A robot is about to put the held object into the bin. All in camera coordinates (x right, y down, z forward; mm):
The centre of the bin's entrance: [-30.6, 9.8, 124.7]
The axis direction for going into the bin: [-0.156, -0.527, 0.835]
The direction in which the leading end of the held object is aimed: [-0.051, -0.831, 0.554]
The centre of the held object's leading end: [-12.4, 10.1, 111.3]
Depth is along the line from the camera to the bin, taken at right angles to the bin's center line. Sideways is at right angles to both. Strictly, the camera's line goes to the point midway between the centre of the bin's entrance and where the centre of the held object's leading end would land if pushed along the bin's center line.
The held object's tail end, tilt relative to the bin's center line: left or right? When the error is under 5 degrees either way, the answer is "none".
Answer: none

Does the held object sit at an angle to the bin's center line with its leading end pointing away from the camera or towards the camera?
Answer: Towards

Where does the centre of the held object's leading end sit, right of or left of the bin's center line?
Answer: Right

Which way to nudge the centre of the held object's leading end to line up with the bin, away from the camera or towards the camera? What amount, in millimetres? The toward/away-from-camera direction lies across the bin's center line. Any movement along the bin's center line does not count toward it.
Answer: 8.4 mm away
